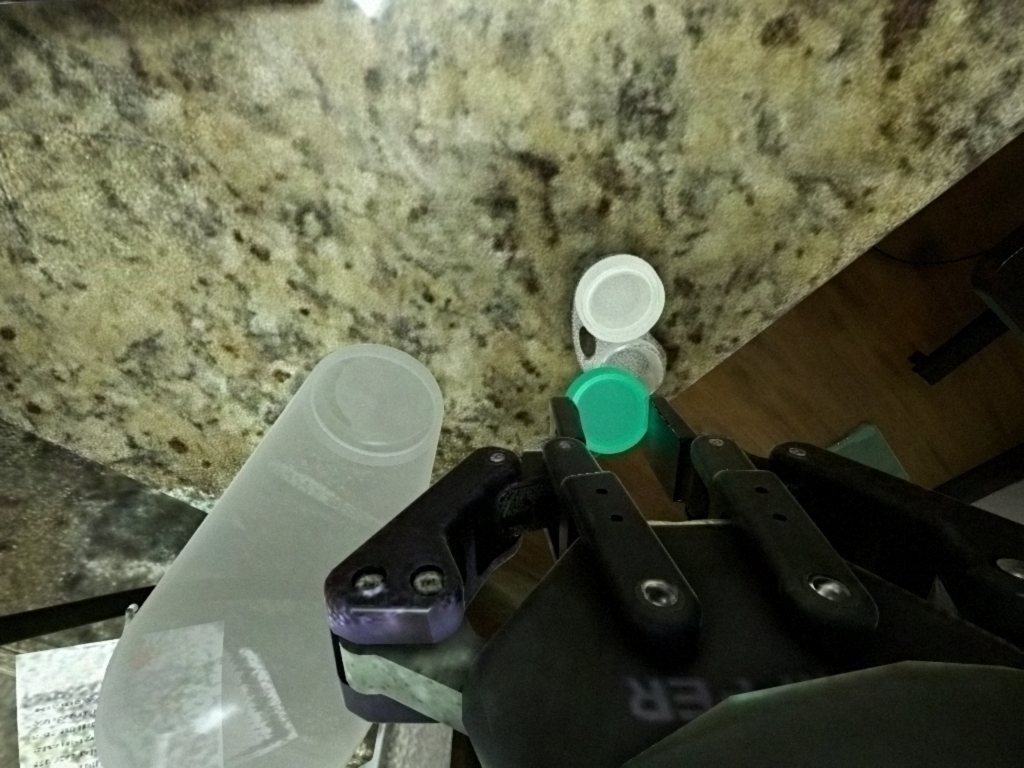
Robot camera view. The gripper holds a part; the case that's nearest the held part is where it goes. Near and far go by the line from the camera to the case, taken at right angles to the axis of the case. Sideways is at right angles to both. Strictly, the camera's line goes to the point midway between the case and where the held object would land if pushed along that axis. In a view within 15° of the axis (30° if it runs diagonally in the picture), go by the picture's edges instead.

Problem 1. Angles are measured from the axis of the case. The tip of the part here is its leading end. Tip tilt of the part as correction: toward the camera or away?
As correction, the tip should be tilted 22° toward the camera.
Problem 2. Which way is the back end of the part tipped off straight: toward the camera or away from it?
The back end is tipped toward the camera.
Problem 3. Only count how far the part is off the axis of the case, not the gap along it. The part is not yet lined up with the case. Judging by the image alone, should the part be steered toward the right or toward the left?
Toward the right
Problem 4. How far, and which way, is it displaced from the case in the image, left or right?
13.5 mm left
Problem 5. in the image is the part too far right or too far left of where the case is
too far left
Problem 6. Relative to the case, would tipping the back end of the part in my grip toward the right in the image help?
No
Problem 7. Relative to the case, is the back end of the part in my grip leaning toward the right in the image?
Yes
